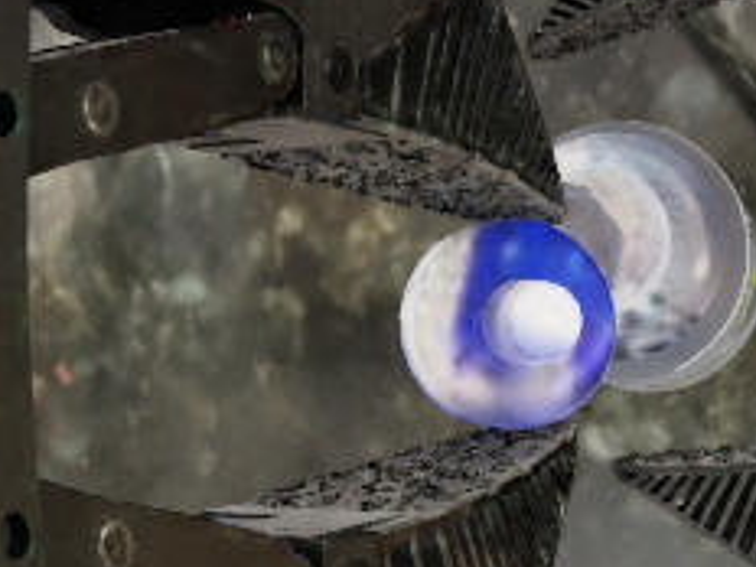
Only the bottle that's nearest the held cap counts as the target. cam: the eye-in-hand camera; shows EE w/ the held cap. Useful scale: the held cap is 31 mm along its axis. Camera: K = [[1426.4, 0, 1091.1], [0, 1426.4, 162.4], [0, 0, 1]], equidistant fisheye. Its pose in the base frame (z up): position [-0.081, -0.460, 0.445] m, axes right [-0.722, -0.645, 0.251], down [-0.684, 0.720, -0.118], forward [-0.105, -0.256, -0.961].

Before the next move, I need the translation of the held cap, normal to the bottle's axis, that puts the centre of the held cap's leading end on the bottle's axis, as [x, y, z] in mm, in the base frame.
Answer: [4.5, -12.6, 0.0]
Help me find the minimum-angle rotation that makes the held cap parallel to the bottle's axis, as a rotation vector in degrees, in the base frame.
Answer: [-15, 15, 0]
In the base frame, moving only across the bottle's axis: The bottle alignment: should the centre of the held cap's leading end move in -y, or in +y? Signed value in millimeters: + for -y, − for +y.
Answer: 13
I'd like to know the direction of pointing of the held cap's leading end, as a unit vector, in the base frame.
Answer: [0.26, 0.26, -0.93]
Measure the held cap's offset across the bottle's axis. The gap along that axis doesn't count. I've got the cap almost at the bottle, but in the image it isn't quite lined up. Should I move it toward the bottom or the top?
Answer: top
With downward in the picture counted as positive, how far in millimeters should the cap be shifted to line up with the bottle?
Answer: -12 mm
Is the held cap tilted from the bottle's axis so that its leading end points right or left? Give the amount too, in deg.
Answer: 21 deg left
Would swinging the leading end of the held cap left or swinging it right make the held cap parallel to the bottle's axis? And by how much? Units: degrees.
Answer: 21 deg right
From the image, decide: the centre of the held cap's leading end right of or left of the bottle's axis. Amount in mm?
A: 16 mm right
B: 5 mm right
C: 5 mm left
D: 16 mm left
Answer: C
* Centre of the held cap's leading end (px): [496, 324]
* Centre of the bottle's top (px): [548, 250]
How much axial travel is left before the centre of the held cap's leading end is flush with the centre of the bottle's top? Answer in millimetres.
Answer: Hard to tell from nearly end-on: about 18 to 43 mm. A side view would settle it.
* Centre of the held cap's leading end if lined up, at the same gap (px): [531, 242]
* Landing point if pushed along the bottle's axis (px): [517, 325]
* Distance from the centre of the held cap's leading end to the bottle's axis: 13 mm
